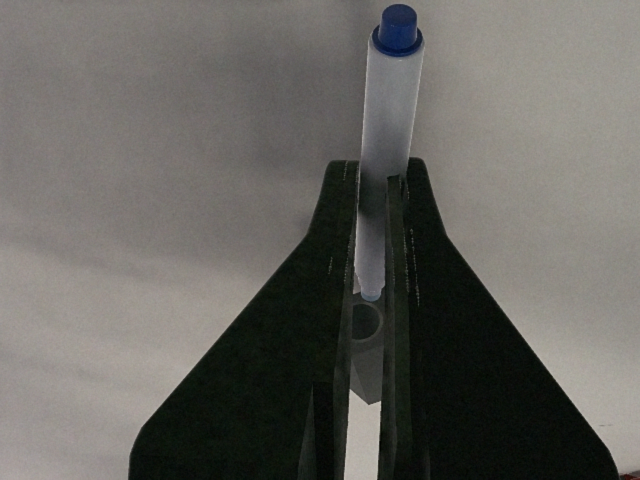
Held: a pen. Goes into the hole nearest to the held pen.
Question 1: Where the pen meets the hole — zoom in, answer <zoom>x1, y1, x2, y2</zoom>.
<zoom>300, 210, 450, 360</zoom>
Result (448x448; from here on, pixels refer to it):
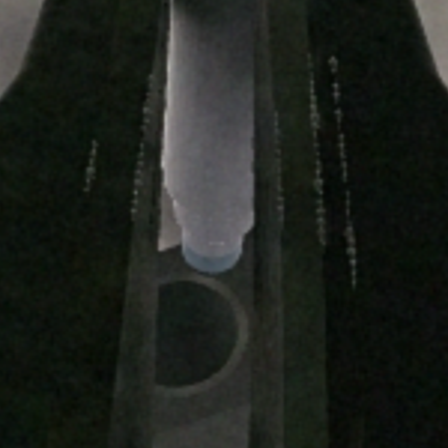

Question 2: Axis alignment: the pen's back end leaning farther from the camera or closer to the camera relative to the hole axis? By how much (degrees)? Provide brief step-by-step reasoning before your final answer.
Leading end at [208, 269]
30 mm back along its center line: [229, 75]
If it were straight, that would be at [156, 75]
The difference has a component of 16.1 px closer to the camera
At about 10.97 px/mm, that's 16.1 / 10.97 = 1.5 mm
Its back end leans asin(1.5 / 30) = 3° that way, so its leading end points farther from the camera
=> 3° closer

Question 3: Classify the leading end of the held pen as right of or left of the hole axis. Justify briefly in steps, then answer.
Leading end at [208, 269], hole at [179, 333]
Gap along the axis ≈ 7.6 mm
Pushed straight in, it lands at [220, 310]
Its miss has a component of 45.6 px right
Scale that way ≈ 11.21 px/mm
Offset = 45.6 / 11.21 = 4.1 mm
=> right

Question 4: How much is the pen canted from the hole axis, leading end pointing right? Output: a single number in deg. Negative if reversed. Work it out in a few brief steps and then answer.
Leading end at [208, 269]
30 mm back along its center line: [229, 75]
If it were straight, that would be at [156, 75]
The difference has a component of 69.4 px right
At about 13.41 px/mm, that's 69.4 / 13.41 = 5.2 mm
Its back end leans asin(5.2 / 30) = 10° that way, so its leading end points left
=> -10

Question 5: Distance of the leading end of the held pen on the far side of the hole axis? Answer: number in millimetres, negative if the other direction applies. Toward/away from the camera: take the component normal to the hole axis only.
1.0

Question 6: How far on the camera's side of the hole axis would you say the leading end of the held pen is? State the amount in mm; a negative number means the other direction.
-1.0
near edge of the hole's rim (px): [193, 385]
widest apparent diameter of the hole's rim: 119 px
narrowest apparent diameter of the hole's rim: 105 px
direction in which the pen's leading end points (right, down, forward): [0.01, 0.55, 0.83]
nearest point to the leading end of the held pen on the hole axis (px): [166, 292]
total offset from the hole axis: 4.2 mm
